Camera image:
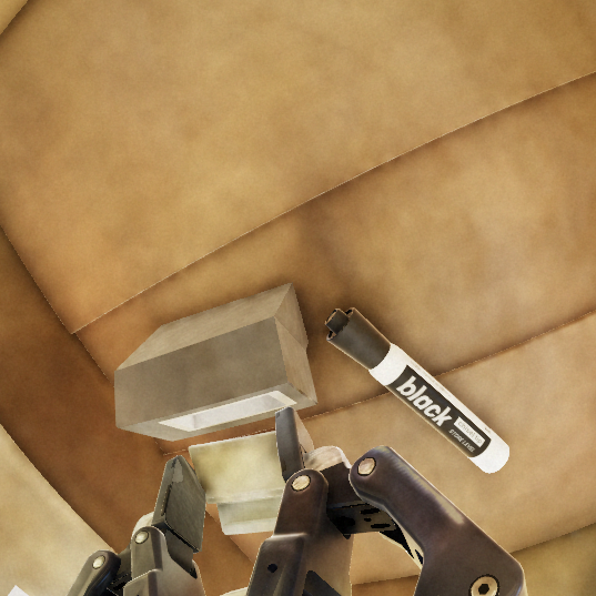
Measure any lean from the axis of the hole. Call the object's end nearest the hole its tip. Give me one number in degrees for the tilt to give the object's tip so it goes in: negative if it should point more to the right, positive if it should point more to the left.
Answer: -2°

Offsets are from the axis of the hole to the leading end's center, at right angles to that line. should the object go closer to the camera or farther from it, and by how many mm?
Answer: closer to the camera, 5 mm

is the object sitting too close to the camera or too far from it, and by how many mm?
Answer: too far from the camera, 5 mm

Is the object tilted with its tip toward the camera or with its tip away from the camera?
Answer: It's tilted 13° with its tip toward the camera.

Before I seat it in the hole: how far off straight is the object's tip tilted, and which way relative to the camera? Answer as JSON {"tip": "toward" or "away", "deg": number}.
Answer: {"tip": "toward", "deg": 13}

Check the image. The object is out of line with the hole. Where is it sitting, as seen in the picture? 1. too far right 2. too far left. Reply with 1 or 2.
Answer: 1

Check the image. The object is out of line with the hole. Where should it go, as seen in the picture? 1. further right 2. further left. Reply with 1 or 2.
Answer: 2

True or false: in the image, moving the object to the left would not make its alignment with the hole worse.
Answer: True
